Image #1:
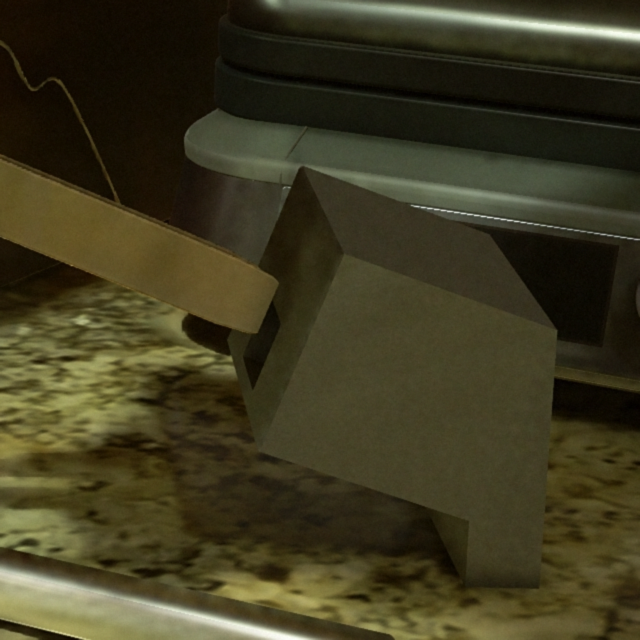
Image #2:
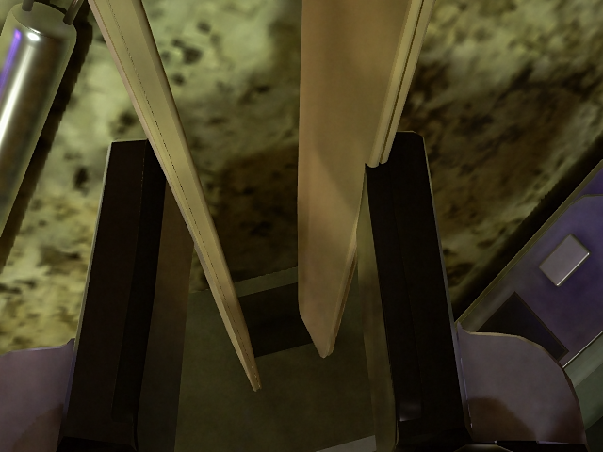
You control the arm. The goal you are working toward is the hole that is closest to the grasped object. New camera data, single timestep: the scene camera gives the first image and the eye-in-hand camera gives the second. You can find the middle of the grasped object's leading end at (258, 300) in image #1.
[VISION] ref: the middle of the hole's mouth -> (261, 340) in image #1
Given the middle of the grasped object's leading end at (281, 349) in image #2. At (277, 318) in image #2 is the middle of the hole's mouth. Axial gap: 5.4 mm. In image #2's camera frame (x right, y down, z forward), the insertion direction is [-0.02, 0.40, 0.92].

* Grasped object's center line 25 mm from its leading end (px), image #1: (174, 266)
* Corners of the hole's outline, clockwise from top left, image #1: (269, 292), (281, 324), (252, 391), (242, 356)
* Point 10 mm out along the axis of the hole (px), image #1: (227, 329)
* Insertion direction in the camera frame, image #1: [0.91, 0.32, 0.25]
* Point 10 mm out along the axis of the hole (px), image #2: (277, 309)
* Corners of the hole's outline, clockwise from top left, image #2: (228, 299), (309, 279), (327, 338), (243, 360)
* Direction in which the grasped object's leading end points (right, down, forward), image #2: [-0.01, 0.34, 0.94]
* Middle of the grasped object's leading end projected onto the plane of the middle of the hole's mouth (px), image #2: (281, 353)
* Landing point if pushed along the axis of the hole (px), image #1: (277, 307)
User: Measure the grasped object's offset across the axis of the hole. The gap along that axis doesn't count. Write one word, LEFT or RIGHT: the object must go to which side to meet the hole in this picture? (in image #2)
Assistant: LEFT
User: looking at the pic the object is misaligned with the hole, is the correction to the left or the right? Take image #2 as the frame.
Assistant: to the left
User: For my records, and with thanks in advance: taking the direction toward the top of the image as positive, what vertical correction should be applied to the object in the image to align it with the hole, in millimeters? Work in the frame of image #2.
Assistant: +11 mm
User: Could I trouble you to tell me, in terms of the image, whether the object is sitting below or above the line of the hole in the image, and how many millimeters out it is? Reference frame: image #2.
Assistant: Below, 11 mm
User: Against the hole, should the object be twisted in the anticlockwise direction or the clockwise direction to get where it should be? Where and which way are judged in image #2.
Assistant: clockwise
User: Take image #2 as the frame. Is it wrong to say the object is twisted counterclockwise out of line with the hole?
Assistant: No
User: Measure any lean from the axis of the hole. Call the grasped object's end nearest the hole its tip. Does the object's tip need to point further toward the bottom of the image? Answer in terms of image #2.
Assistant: Yes
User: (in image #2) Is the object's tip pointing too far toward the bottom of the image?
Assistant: No
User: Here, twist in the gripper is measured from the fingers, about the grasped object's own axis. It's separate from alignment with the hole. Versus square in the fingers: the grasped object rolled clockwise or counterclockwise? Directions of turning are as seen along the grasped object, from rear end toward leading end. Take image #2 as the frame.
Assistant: Counterclockwise
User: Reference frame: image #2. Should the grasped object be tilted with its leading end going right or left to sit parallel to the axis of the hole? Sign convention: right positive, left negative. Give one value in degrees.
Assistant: 0
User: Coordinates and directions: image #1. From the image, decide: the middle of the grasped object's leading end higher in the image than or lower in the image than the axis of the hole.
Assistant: Higher
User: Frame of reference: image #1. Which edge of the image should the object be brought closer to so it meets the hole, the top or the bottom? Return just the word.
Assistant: bottom
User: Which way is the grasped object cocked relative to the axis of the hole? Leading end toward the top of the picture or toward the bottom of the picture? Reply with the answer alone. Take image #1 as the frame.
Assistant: Down
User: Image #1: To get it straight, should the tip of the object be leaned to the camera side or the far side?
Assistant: Lean it 2° to the camera side.
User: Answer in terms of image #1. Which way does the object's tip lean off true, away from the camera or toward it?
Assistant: Away
